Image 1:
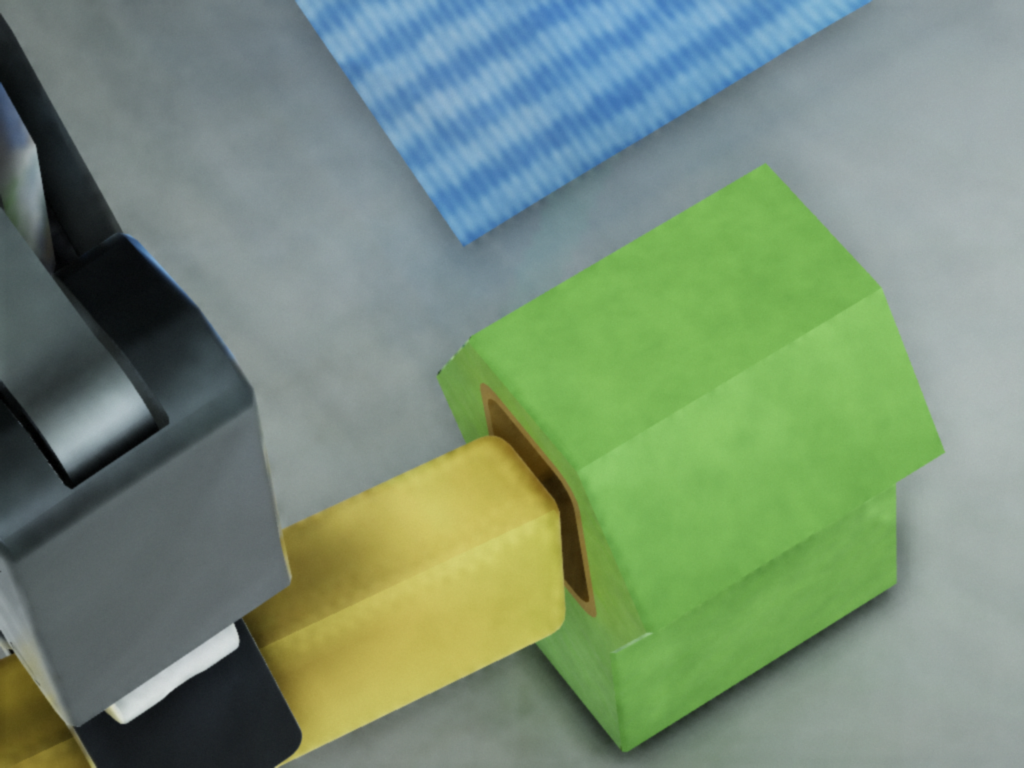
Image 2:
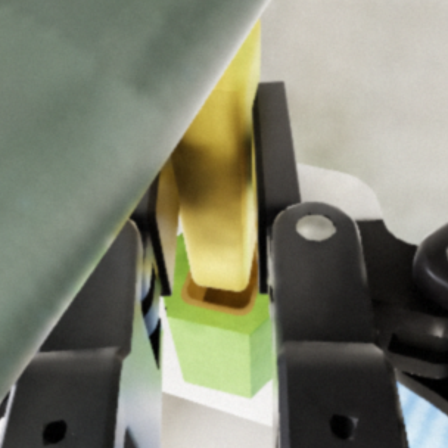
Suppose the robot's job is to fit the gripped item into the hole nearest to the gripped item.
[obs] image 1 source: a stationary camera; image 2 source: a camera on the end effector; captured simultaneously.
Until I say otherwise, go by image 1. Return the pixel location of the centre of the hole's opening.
(538, 501)
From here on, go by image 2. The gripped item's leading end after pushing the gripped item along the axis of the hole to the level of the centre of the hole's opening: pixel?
(225, 259)
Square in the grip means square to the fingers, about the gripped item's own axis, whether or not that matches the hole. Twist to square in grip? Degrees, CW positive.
-11°
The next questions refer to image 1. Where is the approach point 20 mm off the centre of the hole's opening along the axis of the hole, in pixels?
(395, 588)
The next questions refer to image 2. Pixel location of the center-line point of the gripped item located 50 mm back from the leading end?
(215, 138)
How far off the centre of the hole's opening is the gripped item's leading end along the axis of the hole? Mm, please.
1 mm
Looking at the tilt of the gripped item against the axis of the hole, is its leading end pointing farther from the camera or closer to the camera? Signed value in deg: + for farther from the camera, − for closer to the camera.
7
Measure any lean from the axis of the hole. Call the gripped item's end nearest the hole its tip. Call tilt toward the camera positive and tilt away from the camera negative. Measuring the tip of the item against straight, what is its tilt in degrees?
-7°
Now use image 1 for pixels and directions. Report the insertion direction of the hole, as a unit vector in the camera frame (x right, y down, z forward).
[0.83, -0.49, 0.25]
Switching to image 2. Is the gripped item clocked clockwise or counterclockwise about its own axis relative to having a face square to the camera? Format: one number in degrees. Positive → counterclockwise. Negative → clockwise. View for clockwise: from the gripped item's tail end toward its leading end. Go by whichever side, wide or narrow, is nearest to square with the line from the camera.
-14
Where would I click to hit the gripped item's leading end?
(225, 257)
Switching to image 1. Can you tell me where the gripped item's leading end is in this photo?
(537, 526)
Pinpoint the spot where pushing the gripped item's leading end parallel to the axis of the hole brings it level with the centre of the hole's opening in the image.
(546, 521)
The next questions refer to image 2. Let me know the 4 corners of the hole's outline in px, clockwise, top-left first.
(208, 229), (267, 240), (247, 311), (183, 297)
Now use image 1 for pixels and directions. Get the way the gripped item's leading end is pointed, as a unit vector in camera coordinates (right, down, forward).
[0.86, -0.40, 0.32]
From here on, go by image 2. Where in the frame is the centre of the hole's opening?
(226, 268)
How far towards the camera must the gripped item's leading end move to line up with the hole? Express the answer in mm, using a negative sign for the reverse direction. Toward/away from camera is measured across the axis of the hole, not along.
3
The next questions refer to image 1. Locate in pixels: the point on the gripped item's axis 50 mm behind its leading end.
(159, 705)
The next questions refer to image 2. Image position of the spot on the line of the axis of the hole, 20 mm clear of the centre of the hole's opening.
(223, 222)
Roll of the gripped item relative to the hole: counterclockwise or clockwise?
Counterclockwise
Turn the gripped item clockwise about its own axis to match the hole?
Yes
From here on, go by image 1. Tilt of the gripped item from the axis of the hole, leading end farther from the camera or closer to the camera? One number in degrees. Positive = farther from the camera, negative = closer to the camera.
5
